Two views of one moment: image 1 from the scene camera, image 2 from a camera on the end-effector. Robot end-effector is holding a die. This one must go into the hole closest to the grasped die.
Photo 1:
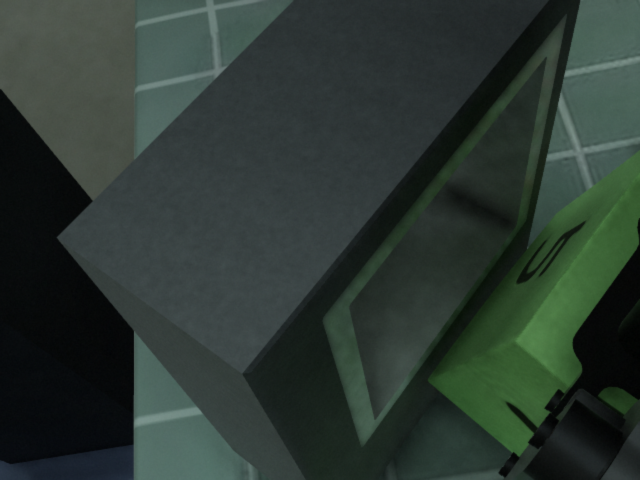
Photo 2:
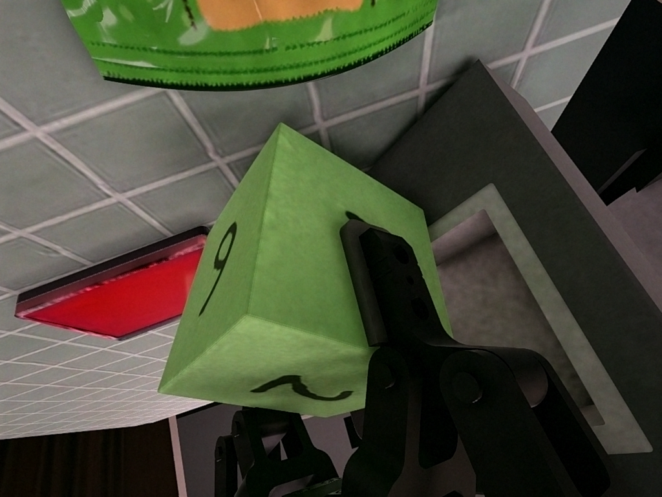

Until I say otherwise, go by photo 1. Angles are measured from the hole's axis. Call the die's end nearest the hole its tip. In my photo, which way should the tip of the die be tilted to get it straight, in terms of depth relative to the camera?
Away from the camera
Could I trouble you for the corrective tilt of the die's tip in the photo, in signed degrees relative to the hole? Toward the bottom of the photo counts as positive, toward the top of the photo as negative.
+10°
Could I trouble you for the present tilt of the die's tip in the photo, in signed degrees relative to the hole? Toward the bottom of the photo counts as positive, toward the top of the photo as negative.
-10°
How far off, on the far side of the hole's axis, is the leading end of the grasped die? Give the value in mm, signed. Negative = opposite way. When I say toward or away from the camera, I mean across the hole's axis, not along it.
+23.3
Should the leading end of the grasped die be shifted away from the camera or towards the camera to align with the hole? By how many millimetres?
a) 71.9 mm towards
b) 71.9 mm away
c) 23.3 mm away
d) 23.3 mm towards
d
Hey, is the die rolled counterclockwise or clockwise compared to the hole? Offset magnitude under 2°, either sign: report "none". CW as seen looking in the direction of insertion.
none
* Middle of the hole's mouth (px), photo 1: (452, 256)
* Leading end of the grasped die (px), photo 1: (537, 260)
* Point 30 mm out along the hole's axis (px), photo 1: (563, 319)
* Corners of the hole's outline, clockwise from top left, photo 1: (547, 53), (516, 226), (374, 421), (348, 305)
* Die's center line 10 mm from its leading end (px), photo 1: (567, 284)
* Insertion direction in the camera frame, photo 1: [-0.78, -0.48, 0.39]
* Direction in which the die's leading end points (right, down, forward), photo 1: [-0.76, -0.64, 0.10]
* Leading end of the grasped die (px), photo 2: (376, 314)
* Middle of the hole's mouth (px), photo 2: (445, 335)
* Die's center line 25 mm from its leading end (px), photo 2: (330, 298)
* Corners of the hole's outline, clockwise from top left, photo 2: (361, 287), (485, 207), (606, 426), (411, 444)
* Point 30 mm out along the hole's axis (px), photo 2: (396, 343)
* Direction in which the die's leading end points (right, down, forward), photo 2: [0.81, 0.37, 0.46]
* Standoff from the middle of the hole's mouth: 14.7 mm
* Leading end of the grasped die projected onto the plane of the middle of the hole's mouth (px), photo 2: (398, 312)
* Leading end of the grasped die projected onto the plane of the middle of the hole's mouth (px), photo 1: (489, 233)
